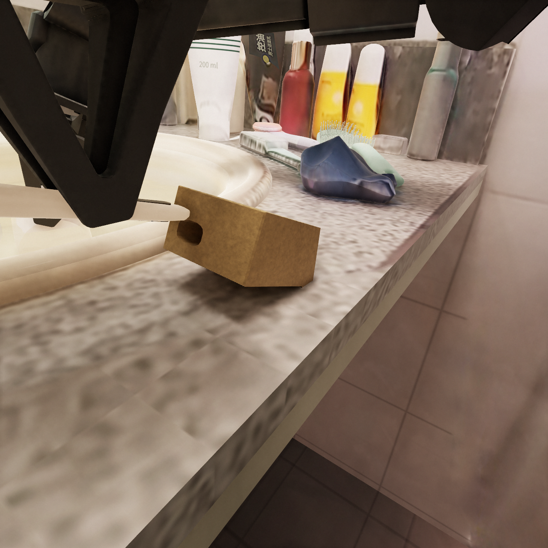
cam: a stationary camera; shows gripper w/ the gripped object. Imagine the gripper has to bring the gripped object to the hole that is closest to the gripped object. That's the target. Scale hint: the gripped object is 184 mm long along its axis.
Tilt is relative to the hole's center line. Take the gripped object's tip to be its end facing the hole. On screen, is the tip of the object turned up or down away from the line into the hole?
up
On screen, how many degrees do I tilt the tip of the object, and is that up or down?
6.9°, down
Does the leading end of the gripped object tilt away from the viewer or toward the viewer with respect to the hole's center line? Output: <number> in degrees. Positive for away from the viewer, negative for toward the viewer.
-5.2
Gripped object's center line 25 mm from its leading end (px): [124, 208]
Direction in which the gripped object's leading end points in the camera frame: [0.64, -0.08, 0.76]
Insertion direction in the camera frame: [0.56, 0.02, 0.83]
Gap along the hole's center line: 0.2 cm
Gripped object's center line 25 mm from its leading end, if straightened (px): [129, 200]
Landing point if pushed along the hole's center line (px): [191, 213]
